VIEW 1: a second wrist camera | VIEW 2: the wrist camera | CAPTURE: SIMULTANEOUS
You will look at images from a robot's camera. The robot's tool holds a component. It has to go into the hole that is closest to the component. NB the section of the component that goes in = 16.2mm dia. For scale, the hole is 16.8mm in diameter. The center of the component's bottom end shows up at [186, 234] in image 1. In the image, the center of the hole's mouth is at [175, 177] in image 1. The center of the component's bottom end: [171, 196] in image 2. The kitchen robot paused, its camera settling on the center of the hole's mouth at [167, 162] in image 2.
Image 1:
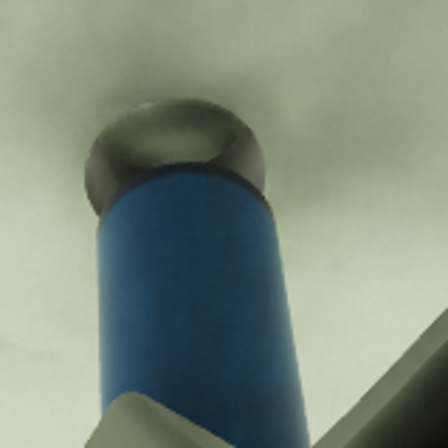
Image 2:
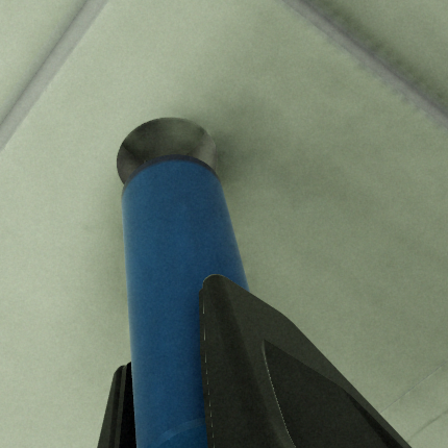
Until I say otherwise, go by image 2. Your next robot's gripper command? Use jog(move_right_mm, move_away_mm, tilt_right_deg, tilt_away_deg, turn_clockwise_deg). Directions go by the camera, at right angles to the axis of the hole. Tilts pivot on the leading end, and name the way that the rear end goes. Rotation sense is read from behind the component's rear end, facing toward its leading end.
jog(0.1, -0.5, 0, 0, 0)

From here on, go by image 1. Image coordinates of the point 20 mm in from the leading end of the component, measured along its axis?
[198, 379]

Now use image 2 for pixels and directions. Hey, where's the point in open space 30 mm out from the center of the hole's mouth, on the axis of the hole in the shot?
[186, 280]

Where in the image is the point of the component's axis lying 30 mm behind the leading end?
[195, 332]

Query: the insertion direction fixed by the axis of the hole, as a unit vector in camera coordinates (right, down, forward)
[-0.09, -0.59, 0.81]

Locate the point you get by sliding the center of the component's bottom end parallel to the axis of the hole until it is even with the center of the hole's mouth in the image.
[166, 165]

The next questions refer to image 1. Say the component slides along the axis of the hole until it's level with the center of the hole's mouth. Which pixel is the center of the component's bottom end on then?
[180, 176]

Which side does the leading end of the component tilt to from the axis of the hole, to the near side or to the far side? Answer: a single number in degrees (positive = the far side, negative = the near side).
0
